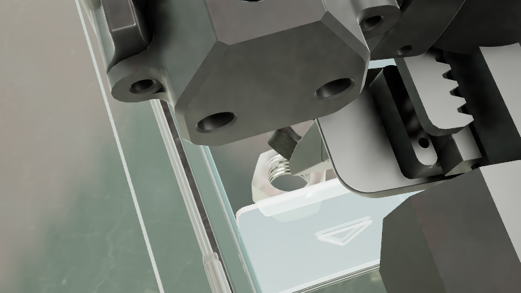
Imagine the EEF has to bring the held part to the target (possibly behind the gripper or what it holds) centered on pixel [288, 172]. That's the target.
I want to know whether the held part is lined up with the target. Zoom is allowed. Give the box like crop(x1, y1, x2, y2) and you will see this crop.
crop(230, 30, 400, 200)
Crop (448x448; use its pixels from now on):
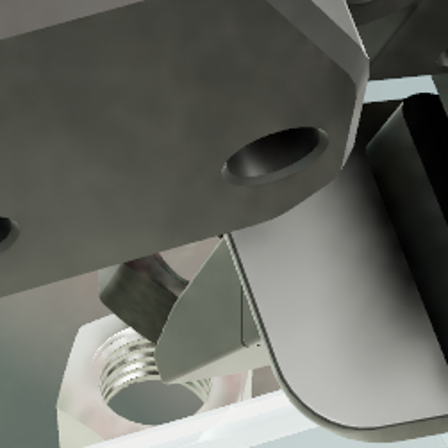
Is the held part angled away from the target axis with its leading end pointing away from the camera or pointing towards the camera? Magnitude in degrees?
11 degrees away
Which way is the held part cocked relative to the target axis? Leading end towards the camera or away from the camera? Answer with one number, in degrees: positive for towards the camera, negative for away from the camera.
-11
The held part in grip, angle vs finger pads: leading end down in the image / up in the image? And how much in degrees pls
0 degrees
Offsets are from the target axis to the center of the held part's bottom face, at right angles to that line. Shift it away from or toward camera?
Toward
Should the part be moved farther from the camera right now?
No
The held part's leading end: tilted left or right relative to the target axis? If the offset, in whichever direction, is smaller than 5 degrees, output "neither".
left
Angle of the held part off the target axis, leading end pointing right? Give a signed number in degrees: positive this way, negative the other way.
-19
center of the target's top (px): (155, 374)
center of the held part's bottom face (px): (179, 275)
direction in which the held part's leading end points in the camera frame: [-0.29, 0.44, 0.85]
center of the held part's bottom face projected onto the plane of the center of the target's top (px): (179, 363)
